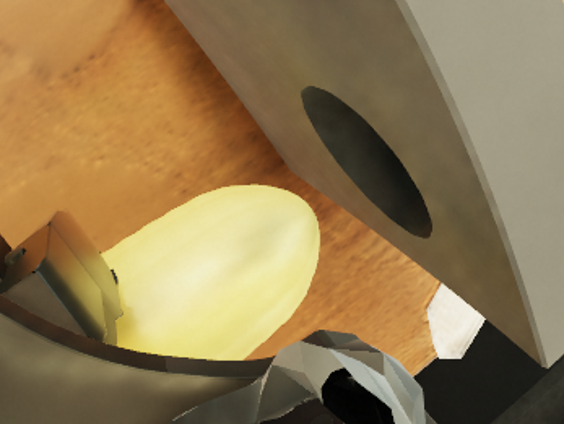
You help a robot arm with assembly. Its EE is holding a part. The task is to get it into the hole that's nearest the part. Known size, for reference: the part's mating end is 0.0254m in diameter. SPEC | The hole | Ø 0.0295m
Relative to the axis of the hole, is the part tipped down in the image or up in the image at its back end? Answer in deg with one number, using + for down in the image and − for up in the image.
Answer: -3

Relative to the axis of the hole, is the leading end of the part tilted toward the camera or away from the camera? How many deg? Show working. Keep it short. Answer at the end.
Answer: If it were straight, the part would be seen about 81° from end-on
It's seen about 79° from end-on
Its back end leans 81 - 79 = 2° toward the camera, so its leading end points away from the camera
Answer: away, 2°

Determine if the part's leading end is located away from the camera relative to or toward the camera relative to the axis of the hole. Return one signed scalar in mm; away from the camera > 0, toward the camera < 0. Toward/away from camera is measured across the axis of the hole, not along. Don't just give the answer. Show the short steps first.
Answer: Leading end at (309, 207), hole at (365, 163)
Gap along the axis ≈ 9.1 mm
Pushed straight in, it lands at (347, 175)
Its miss has a component of 21.6 px away from the camera
Scale that way ≈ 1.45 px/mm
Offset = 21.6 / 1.45 = 14.9 mm
Answer: 14.9
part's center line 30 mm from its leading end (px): (173, 309)
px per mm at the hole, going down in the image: 6.5
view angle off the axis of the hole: 75°
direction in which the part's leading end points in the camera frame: [0.80, -0.59, -0.11]
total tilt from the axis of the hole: 4°
